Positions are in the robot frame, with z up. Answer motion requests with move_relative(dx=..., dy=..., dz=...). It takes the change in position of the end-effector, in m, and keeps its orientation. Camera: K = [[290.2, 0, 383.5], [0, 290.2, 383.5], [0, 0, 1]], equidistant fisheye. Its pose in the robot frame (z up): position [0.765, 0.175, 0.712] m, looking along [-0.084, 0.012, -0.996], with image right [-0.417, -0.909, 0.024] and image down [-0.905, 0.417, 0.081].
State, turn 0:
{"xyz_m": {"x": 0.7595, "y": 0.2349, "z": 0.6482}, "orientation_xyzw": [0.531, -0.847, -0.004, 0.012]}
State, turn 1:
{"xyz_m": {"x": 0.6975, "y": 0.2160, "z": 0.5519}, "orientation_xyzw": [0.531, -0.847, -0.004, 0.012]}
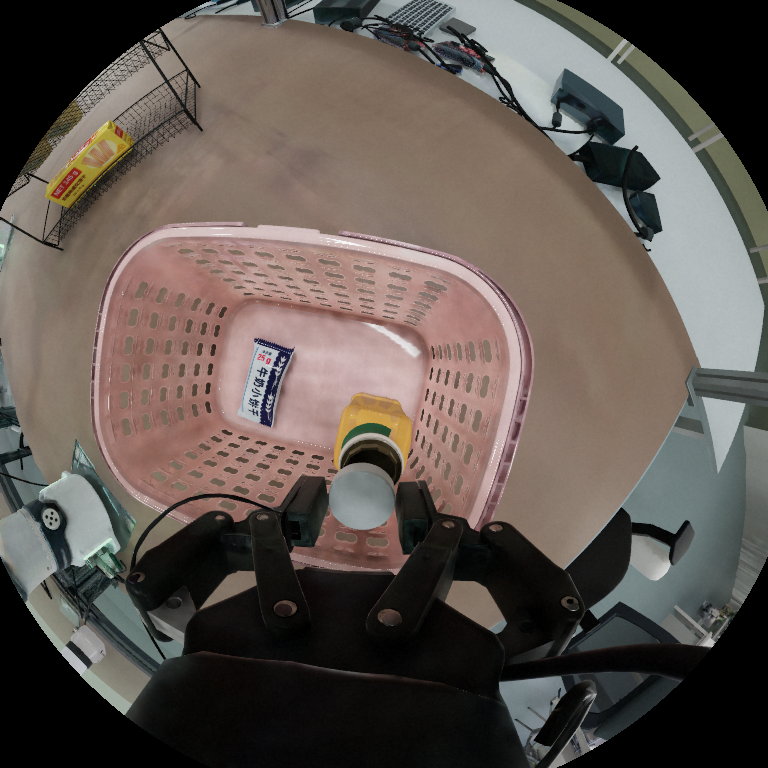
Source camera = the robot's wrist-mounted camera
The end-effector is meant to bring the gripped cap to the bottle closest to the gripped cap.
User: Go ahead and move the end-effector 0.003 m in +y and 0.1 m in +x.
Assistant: move_relative(dx=0.1000, dy=0.0030, dz=0.0000)
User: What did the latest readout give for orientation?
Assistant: [0.531, -0.847, -0.004, 0.012]
